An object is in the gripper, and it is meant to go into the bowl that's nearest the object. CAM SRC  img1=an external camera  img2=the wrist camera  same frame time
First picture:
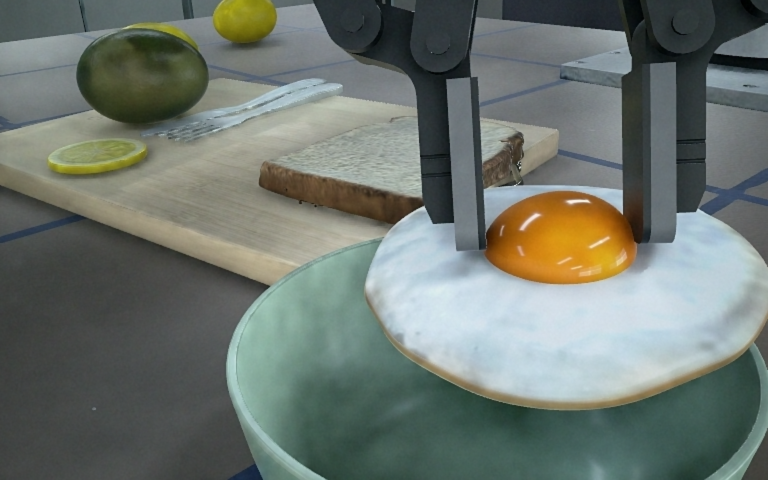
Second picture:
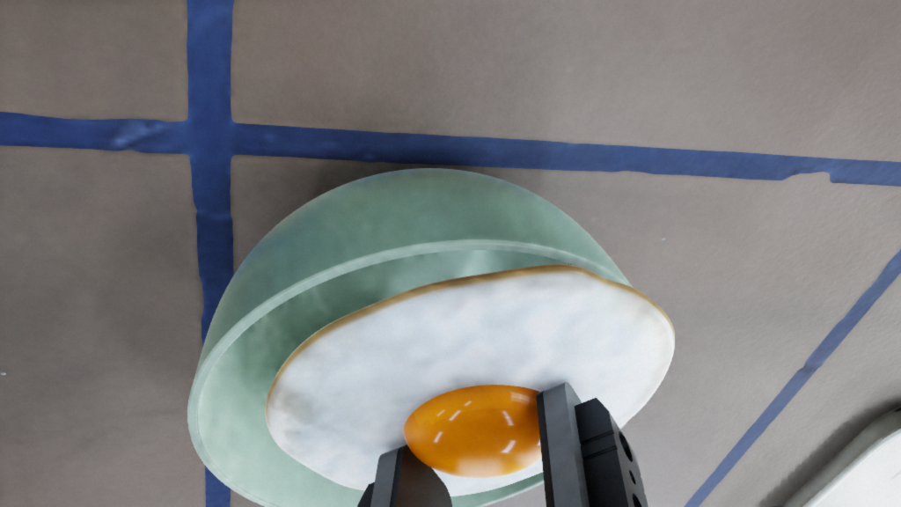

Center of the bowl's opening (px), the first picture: (485, 331)
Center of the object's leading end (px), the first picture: (559, 278)
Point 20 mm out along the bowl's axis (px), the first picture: (488, 254)
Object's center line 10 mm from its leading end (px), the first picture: (560, 242)
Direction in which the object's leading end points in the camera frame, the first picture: [0.09, 0.88, 0.47]
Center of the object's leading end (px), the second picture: (478, 390)
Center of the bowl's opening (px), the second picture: (433, 411)
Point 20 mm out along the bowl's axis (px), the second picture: (447, 482)
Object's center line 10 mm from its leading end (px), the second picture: (487, 429)
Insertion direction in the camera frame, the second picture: [-0.18, -0.70, 0.69]
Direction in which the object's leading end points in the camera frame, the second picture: [-0.16, -0.76, 0.63]
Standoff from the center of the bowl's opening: 8.3 mm
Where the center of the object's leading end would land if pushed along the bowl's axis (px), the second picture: (471, 361)
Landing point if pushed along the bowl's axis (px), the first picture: (557, 308)

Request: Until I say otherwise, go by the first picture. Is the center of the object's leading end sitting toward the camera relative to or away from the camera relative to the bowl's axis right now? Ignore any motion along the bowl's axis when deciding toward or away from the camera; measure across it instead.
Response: Away

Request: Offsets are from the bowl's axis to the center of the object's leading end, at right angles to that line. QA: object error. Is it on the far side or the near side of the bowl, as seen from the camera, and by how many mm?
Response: Far side, 13.1 mm

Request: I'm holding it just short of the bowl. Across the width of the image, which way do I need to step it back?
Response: To the left.

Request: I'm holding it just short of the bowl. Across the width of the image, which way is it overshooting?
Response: To the right.

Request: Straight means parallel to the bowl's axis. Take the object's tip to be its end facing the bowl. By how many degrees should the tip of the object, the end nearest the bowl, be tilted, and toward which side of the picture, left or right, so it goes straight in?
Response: 3° to the left

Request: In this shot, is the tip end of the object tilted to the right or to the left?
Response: It's tilted to the right.

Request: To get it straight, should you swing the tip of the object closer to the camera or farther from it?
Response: closer

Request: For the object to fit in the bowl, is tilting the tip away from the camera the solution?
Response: No
